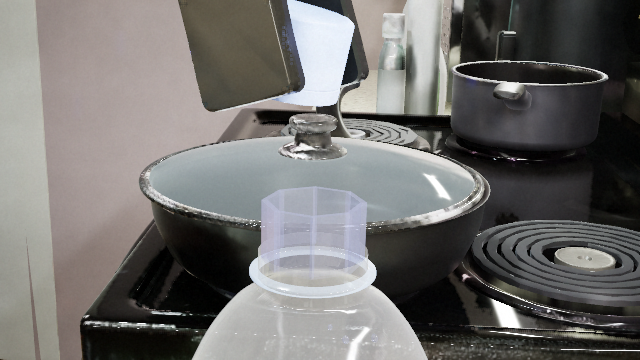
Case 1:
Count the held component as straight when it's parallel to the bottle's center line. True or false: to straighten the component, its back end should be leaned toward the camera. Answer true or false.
false
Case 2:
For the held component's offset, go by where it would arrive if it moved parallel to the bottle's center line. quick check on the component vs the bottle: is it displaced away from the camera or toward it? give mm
away from the camera, 2.6 mm
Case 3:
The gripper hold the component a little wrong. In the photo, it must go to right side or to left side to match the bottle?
Right side
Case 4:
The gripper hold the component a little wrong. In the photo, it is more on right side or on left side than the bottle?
Left side
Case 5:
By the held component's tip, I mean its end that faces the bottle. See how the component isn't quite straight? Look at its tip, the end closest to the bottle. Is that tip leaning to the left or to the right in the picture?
Left
